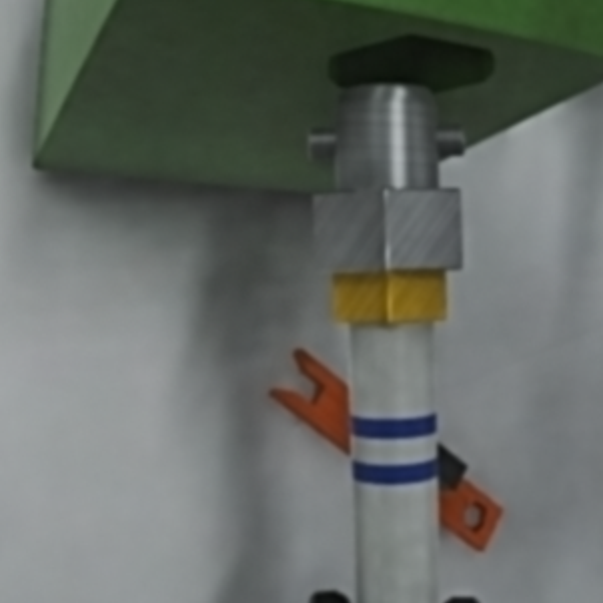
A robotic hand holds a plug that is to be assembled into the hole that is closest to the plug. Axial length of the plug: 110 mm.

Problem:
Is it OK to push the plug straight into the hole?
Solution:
Not yet. Tilt the plug's rear end 9.9° closer to the camera, pivoting on its leading end. Shift the plug 0.4 cm right and 0.2 cm closer to the camera. Then slide it straight in.
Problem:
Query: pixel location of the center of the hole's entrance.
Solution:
[411, 68]
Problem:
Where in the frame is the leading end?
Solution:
[385, 91]
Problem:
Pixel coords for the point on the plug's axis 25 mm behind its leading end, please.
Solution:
[389, 251]
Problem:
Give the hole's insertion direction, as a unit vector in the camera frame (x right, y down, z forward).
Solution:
[-0.02, -0.99, 0.15]
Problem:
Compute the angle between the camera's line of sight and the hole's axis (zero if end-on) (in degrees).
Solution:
68.6
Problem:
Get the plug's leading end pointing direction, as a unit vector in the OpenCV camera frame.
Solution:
[-0.03, -1.00, -0.02]
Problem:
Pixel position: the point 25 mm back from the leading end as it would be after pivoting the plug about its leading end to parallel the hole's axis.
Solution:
[389, 248]
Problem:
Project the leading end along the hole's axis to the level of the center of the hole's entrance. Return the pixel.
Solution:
[384, 73]
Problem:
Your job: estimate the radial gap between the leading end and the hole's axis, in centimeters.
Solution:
0.5
